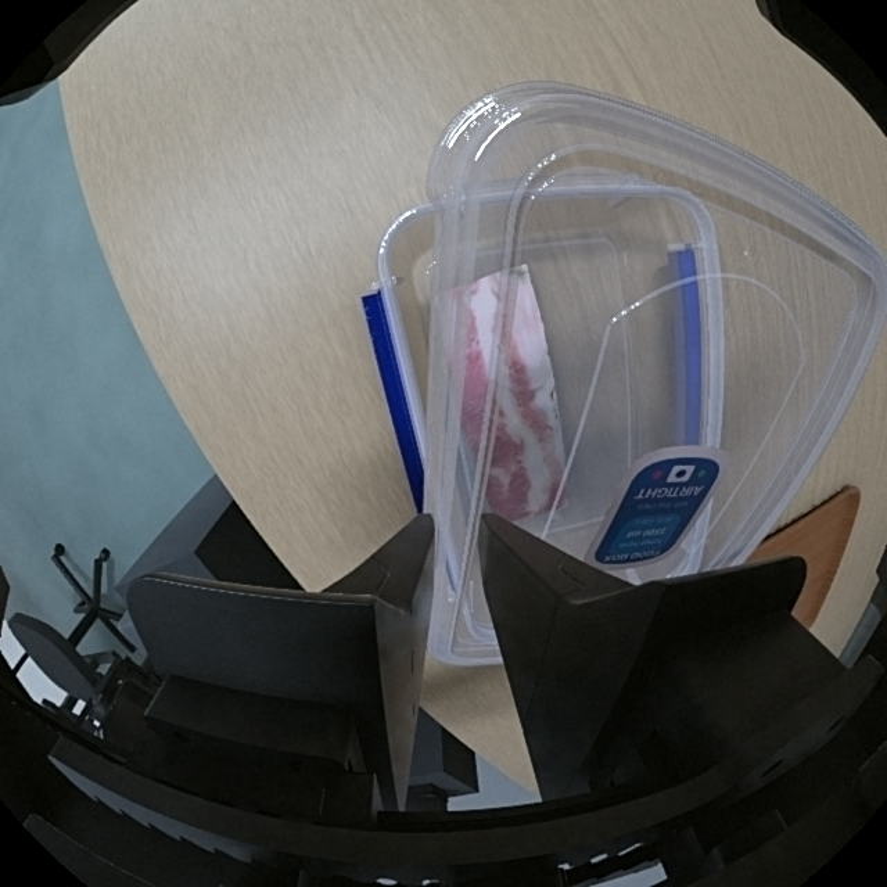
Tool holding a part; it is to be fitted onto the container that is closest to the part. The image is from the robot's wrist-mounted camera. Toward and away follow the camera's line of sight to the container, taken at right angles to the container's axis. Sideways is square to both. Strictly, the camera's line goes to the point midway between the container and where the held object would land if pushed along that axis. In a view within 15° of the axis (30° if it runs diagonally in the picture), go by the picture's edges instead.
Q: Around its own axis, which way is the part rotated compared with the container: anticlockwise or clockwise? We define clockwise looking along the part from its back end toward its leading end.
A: clockwise

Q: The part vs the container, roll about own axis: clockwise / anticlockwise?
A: clockwise

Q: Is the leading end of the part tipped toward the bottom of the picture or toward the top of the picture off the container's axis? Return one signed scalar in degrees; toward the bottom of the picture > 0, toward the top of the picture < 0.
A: -11.4

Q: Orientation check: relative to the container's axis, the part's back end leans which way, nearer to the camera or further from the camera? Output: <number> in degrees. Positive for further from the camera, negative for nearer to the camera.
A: +11.0

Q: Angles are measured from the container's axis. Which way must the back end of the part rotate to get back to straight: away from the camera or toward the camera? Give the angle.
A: Toward the camera, 11.0°

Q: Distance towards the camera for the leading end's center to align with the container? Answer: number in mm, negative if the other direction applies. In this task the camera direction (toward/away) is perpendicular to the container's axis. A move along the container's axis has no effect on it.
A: +1.4

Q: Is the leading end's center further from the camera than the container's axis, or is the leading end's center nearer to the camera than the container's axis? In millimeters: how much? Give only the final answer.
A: further, 1.4 mm

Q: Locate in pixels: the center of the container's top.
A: (595, 456)

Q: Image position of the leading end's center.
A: (637, 491)

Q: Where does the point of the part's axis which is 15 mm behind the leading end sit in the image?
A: (654, 525)

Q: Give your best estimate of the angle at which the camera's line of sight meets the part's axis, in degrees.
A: 53.9 deg

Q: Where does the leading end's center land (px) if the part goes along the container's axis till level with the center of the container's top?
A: (602, 454)
